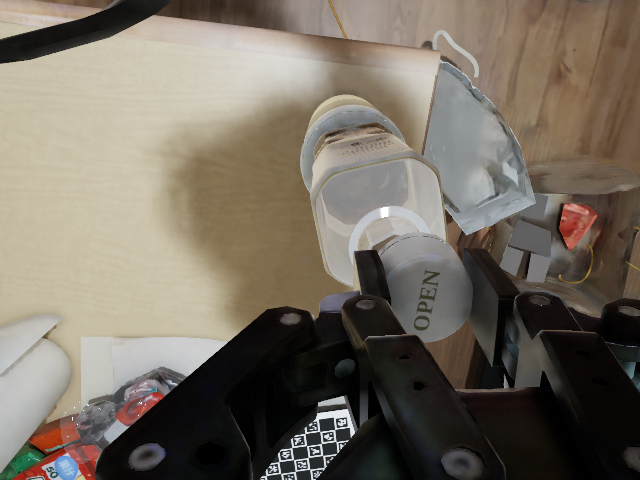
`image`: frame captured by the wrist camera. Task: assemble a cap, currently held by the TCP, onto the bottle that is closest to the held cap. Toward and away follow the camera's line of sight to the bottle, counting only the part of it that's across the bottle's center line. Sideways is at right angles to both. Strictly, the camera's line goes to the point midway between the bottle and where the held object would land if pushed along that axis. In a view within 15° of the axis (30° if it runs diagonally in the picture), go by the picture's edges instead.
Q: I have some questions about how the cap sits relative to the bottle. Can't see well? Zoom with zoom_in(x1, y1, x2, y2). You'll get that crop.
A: zoom_in(320, 160, 510, 350)
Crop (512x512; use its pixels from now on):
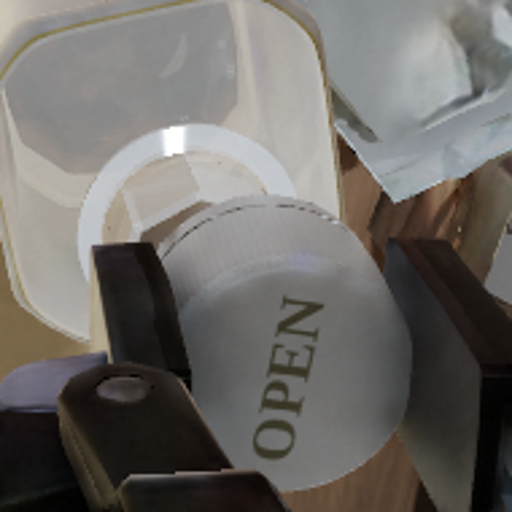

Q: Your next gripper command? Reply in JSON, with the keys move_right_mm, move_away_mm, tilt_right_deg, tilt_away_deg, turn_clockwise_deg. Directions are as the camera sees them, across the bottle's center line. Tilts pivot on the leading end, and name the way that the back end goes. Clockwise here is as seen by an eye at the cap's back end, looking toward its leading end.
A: {"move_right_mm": -4.1, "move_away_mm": -3.5, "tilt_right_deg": 0, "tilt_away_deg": 1, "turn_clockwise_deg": 0}

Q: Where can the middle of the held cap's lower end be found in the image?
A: [257, 310]

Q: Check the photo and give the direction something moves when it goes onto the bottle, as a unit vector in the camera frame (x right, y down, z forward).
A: [0.00, -0.31, 0.95]

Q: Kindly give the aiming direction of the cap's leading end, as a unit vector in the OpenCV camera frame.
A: [0.01, -0.30, 0.95]

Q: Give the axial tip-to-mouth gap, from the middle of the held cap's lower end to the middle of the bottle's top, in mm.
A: 6.5

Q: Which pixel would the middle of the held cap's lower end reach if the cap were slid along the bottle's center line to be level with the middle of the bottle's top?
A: [248, 292]
